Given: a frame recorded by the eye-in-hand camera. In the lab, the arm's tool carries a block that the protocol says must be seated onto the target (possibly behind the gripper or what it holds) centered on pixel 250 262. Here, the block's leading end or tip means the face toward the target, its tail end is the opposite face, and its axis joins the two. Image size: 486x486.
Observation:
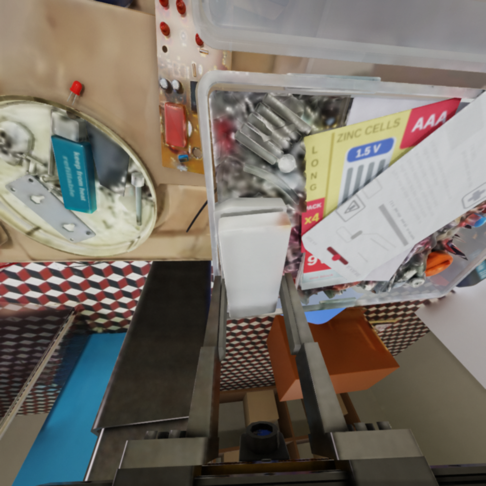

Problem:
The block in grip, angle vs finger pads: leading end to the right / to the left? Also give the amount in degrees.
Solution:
Left, 6°
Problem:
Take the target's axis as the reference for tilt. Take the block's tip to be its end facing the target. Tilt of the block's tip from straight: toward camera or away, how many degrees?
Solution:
Toward, 4°
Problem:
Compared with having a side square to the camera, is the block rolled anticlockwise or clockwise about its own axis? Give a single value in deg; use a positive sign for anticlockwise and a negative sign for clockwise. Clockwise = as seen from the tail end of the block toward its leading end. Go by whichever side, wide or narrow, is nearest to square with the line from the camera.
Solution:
-9
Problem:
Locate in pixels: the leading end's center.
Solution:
(252, 269)
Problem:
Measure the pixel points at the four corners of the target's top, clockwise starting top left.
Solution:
(212, 208), (288, 203), (275, 297), (224, 303)
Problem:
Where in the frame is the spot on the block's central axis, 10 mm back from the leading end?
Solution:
(254, 281)
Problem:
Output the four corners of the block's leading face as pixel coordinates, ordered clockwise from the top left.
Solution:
(217, 217), (287, 211), (273, 300), (229, 306)
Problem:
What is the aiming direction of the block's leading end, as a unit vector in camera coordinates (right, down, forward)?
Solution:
[-0.13, -0.66, 0.74]
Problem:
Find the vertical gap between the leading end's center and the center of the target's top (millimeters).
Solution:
6 mm
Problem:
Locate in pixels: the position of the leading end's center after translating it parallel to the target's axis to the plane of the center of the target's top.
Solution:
(250, 262)
